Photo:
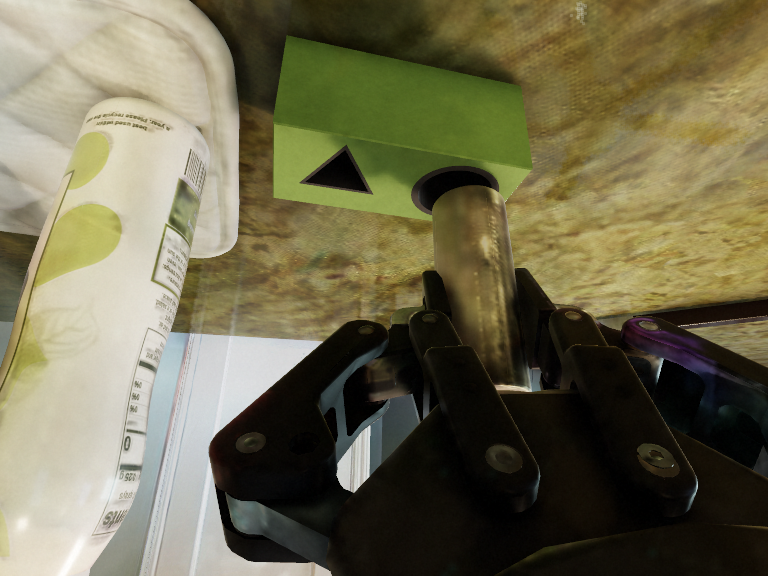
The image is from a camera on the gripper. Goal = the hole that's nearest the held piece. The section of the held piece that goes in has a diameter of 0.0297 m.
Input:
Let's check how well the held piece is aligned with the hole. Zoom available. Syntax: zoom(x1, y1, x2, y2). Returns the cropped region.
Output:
zoom(330, 110, 630, 410)
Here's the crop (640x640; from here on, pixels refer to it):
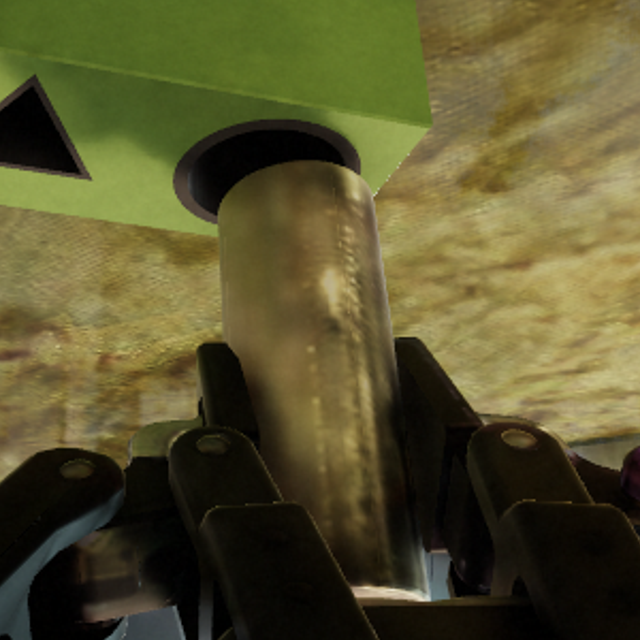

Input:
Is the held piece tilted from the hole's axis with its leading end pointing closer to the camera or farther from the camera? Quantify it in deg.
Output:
Farther, 4°

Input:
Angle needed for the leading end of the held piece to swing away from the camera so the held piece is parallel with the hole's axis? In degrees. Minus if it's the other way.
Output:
-4

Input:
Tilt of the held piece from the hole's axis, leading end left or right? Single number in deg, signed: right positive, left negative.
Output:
-1

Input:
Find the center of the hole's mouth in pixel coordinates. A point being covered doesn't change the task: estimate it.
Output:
(265,179)

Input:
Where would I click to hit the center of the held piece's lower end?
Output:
(294,209)

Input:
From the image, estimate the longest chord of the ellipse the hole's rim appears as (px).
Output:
158 px

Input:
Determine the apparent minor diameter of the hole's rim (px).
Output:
92 px

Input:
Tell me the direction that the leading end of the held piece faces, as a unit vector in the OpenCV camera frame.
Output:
[0.01, -0.88, 0.47]

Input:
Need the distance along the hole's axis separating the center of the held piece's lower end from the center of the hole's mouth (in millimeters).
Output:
8 mm

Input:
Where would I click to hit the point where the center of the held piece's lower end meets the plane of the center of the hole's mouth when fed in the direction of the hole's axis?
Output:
(292,176)
